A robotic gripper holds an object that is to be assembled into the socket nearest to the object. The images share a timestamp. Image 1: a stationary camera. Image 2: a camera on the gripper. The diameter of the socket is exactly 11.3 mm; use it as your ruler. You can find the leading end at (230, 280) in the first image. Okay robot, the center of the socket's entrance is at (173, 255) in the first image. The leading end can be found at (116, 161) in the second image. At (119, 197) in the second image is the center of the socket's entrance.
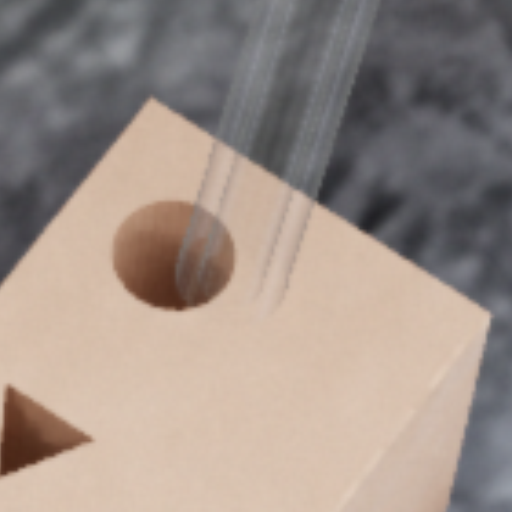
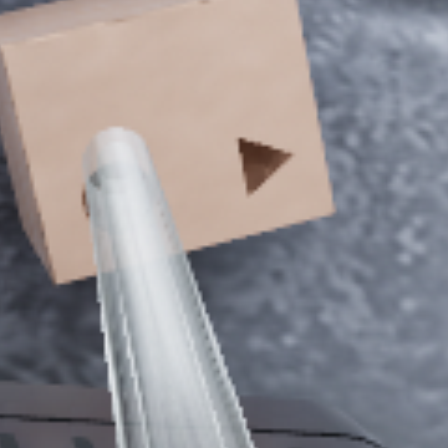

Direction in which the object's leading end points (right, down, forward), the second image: [-0.07, -0.22, 0.97]
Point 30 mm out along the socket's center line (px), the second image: (159, 242)
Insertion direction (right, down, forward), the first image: [-0.06, 0.46, 0.88]
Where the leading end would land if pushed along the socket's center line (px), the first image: (227, 294)
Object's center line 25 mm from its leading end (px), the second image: (125, 196)
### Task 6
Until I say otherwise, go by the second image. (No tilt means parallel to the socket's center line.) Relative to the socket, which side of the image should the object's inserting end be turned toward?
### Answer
Left
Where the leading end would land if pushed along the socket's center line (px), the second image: (113, 157)
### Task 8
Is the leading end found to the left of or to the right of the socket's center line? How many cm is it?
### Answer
0.09 cm left
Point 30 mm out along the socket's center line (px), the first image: (199, 96)
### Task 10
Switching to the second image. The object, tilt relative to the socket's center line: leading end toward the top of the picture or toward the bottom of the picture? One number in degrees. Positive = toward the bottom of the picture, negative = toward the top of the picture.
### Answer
0
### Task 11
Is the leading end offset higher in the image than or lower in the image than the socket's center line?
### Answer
Higher
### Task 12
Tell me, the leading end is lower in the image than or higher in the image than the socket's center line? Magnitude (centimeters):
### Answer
0.62 cm higher
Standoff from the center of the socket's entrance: 0.29 cm
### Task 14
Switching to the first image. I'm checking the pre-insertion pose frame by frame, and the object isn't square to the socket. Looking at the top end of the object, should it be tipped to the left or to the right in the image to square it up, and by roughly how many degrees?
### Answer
To the left, about 4°
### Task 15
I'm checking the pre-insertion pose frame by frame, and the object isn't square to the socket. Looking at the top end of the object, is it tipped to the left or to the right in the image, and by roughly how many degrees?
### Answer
To the right, about 4°
